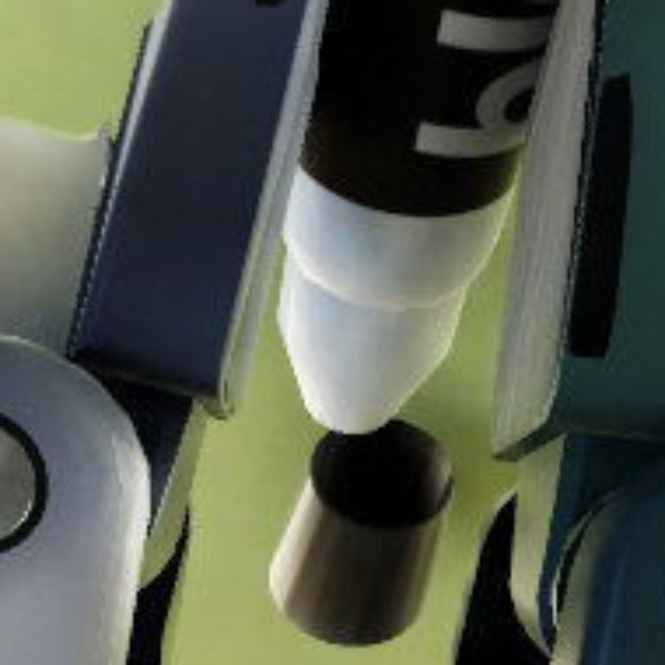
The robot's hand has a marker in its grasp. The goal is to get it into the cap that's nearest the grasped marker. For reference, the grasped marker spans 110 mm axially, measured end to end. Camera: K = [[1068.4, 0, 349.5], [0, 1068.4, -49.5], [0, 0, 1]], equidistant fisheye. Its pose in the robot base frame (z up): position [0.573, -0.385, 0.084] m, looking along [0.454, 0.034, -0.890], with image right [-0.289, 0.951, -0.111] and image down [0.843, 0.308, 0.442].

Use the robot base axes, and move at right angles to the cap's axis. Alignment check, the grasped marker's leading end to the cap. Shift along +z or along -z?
-z
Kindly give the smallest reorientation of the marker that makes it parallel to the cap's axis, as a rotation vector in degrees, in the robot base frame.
[0, 1, -1]
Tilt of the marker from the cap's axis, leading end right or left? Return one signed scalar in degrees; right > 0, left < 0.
+1
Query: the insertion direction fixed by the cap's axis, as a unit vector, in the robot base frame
[0.99, 0.14, 0.02]
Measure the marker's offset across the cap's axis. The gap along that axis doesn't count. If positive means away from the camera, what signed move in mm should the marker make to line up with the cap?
+6 mm
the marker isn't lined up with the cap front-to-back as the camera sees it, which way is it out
forward, toward the camera
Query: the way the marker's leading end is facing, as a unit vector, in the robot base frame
[0.99, 0.16, 0.04]
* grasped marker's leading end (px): [349, 398]
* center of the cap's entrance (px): [383, 472]
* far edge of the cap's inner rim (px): [396, 420]
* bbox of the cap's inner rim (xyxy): [312, 418, 452, 530]
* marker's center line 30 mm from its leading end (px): [407, 124]
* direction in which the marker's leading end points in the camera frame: [-0.14, 0.90, 0.42]
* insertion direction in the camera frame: [-0.15, 0.88, 0.44]
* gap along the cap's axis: 18 mm
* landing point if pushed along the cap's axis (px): [322, 507]
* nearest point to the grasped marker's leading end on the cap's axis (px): [416, 362]
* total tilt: 1°
